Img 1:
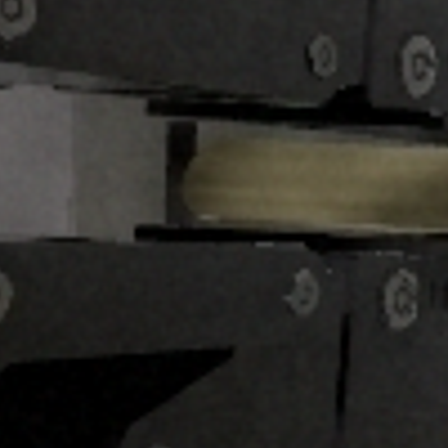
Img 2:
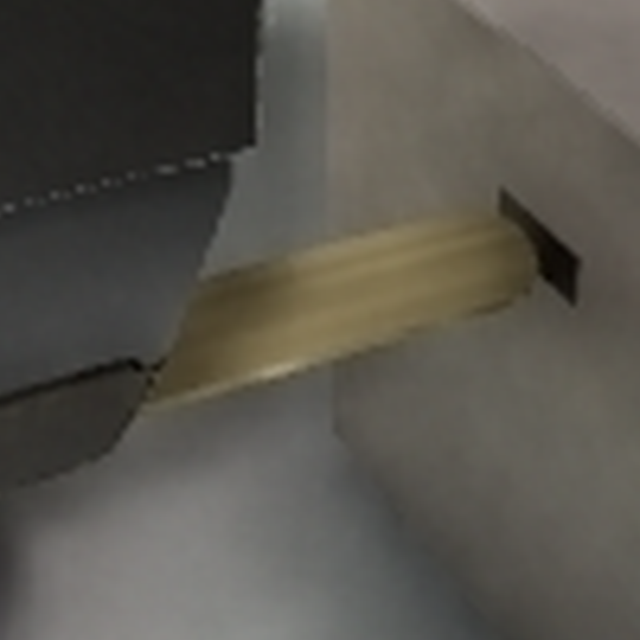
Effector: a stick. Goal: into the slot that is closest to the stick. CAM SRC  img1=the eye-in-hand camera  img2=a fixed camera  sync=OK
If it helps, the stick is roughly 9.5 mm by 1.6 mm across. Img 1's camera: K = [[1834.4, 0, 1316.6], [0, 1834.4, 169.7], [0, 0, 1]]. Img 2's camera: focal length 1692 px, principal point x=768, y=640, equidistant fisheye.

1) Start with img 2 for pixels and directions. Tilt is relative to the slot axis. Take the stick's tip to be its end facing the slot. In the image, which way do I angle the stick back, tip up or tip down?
Tip up
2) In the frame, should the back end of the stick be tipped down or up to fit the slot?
down
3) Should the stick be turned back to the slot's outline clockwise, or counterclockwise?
counterclockwise
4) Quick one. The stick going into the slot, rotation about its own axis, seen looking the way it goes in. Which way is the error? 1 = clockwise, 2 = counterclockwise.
1
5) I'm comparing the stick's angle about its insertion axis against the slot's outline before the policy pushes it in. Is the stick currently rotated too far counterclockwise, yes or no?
No.
